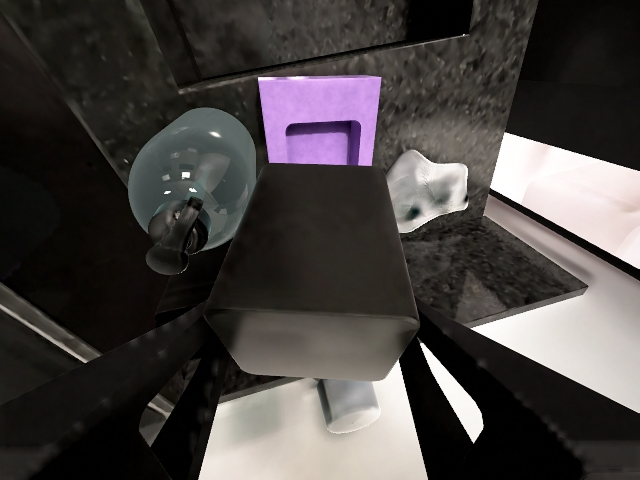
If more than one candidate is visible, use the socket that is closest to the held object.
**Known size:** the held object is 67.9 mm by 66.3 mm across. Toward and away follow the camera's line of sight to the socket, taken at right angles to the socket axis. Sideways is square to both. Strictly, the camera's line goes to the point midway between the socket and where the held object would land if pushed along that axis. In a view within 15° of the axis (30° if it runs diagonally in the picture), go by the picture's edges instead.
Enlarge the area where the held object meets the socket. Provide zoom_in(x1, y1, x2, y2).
zoom_in(170, 70, 540, 440)
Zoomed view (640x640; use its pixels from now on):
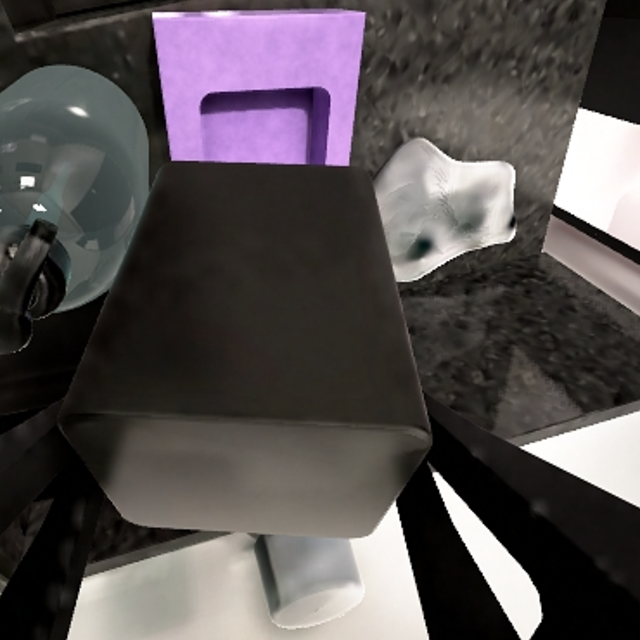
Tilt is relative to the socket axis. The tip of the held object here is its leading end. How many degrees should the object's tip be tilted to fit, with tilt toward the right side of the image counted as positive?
-18°
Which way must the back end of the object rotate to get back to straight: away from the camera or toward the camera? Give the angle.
Toward the camera, 3°
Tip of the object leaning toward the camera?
Yes
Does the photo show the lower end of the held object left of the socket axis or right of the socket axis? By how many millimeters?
20.0 mm left
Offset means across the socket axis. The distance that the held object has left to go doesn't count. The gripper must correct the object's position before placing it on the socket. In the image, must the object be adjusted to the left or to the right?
To the right
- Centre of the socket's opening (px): [266, 156]
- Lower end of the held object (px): [263, 246]
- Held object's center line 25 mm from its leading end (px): [259, 296]
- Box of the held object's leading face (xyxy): [153, 158, 376, 310]
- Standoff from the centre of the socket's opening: 97.3 mm
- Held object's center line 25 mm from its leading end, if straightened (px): [279, 284]
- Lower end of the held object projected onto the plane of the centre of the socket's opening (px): [225, 158]
